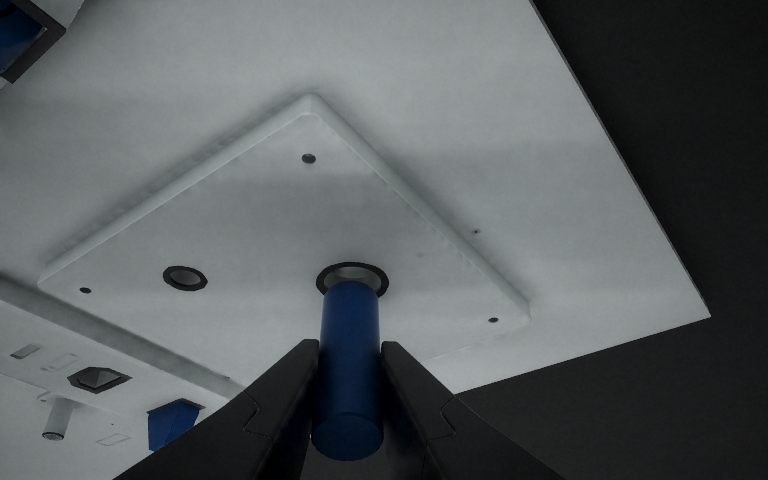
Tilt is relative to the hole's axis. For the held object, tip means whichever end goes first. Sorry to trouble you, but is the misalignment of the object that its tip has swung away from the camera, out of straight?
Yes
